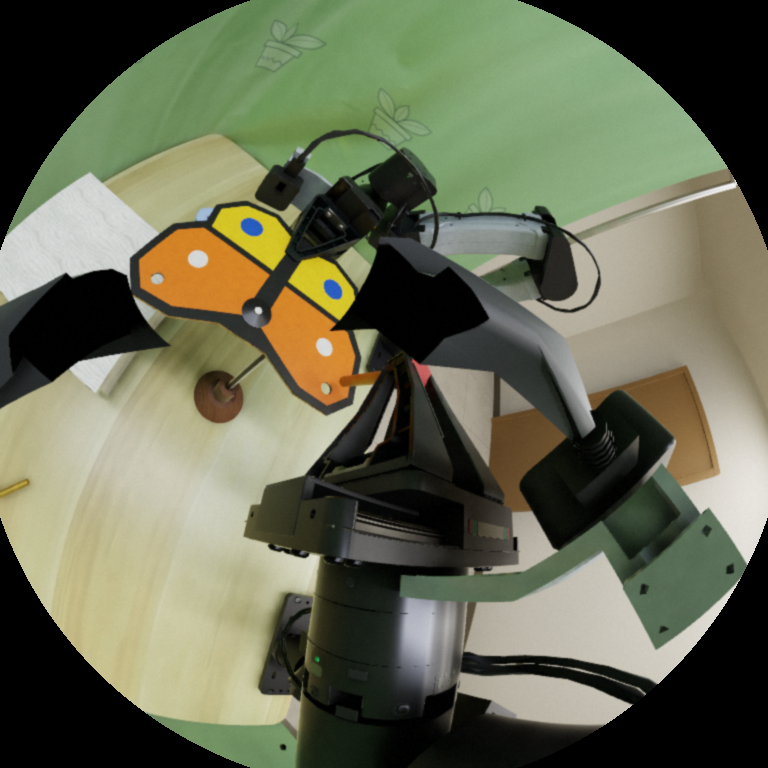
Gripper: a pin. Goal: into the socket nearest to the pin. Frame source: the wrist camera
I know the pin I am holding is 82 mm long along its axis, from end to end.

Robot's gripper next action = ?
Tilt the pin's back end 8° up in the image and 13° farther from the camera, pivoting on its leading end. Move the pin 4 mm closer to the camera. Then guide it straight in.
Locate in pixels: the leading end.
(343, 381)
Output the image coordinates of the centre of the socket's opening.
(326, 388)
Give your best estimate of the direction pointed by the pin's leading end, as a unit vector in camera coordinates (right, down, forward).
[-0.60, 0.05, 0.80]
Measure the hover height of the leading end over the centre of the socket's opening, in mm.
16 mm
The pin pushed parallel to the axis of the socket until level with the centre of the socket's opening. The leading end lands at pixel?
(330, 386)
